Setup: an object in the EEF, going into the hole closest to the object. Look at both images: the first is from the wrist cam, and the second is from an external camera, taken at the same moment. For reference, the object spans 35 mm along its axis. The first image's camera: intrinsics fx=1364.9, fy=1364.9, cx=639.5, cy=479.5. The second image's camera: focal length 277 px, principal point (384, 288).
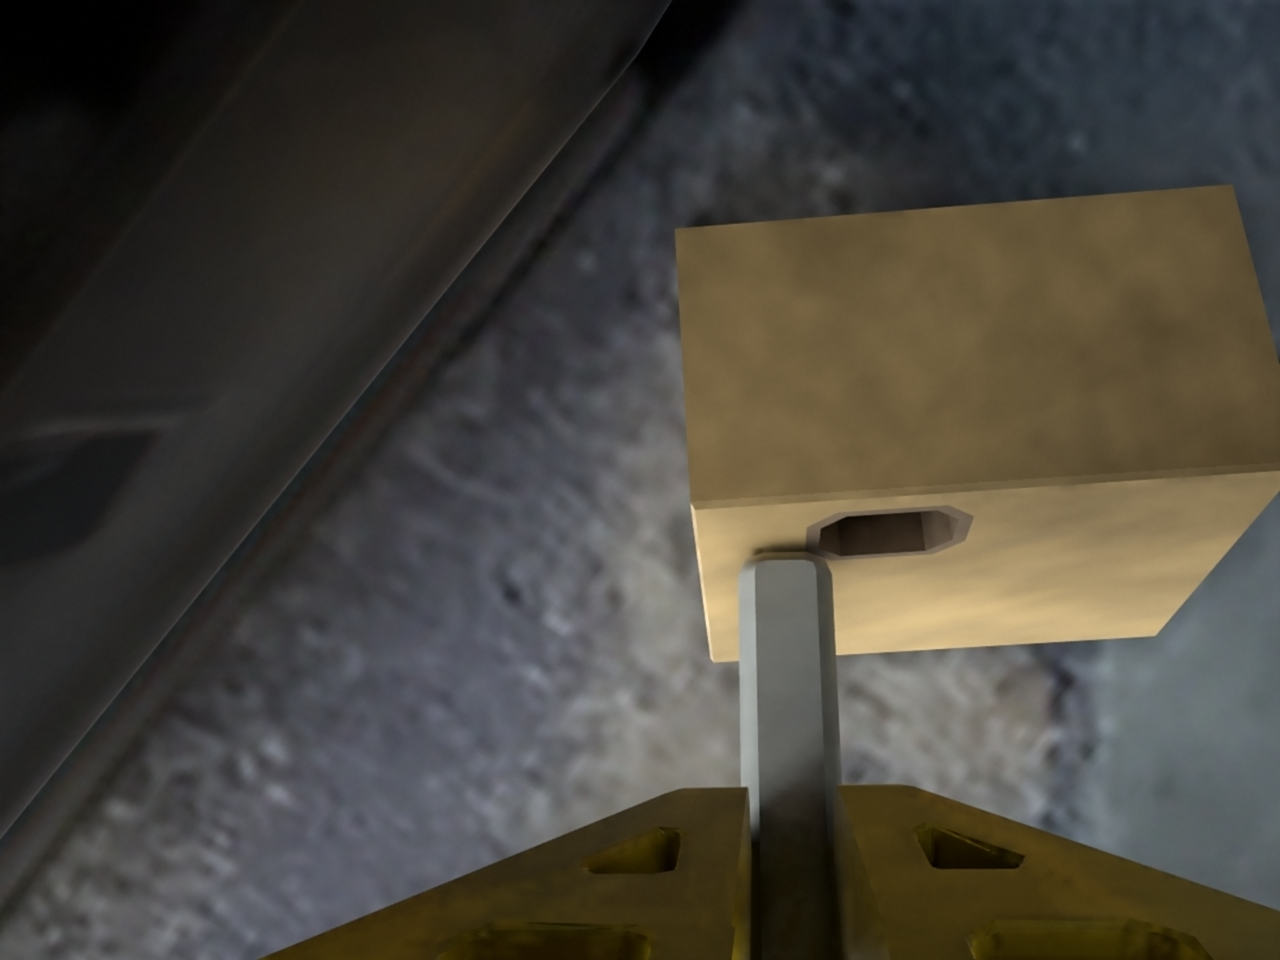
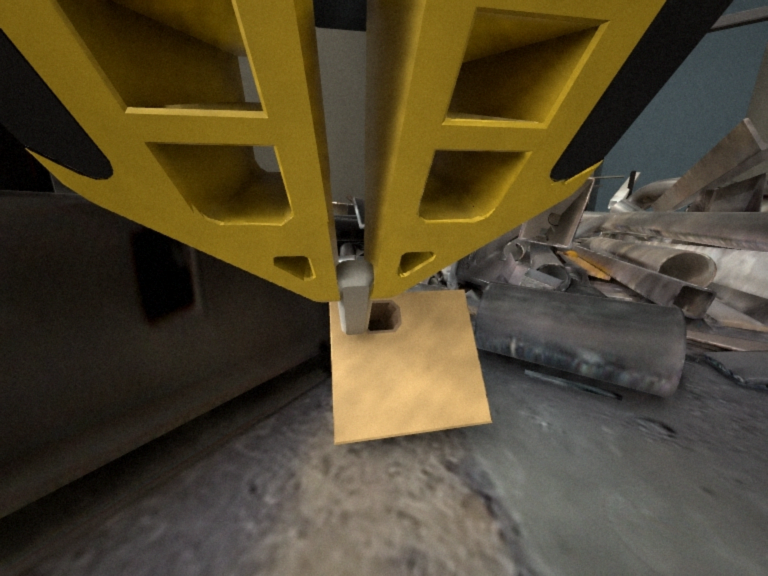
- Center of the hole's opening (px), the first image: (887, 534)
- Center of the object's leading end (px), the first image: (784, 559)
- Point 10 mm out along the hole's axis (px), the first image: (902, 660)
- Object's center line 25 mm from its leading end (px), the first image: (794, 884)
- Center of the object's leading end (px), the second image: (354, 326)
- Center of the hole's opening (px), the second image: (380, 316)
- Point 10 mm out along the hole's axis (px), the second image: (386, 306)
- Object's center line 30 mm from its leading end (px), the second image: (354, 281)
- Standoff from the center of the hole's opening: 0 mm
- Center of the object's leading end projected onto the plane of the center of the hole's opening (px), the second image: (354, 327)
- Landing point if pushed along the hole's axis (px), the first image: (783, 553)
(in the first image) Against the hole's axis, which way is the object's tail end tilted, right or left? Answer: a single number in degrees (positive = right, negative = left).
-3
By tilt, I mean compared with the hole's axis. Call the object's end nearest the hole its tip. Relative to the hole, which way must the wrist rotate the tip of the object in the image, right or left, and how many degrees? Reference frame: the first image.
Left, 3 degrees
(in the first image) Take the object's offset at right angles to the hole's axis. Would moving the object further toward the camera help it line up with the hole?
Yes
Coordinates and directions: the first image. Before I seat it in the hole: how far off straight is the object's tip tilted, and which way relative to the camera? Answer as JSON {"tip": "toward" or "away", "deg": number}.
{"tip": "away", "deg": 4}
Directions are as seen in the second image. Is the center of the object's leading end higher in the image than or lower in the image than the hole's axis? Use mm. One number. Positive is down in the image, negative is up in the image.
+4
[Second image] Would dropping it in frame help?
No
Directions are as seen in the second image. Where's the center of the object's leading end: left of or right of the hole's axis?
Left
